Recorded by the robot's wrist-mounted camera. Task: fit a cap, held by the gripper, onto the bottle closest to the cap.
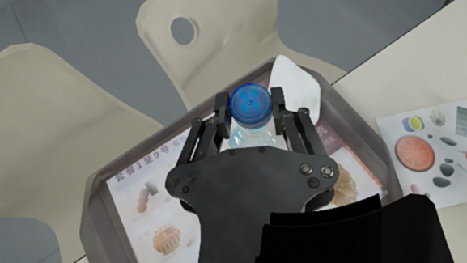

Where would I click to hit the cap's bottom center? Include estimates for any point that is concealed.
(252, 110)
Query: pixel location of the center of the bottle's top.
(254, 118)
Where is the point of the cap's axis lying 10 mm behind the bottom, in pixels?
(251, 105)
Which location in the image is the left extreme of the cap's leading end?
(232, 112)
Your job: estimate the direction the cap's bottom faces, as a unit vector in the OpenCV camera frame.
[0.16, 0.29, 0.95]
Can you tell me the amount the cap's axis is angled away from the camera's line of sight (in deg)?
19.4
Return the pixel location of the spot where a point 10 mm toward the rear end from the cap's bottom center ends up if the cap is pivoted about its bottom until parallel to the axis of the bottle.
(252, 105)
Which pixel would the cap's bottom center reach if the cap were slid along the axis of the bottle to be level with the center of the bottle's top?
(253, 114)
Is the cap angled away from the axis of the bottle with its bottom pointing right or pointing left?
Right
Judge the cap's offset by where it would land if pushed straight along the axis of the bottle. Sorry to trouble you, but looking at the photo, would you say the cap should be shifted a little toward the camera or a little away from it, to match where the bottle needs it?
toward
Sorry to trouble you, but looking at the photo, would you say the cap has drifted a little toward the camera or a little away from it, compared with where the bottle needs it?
away
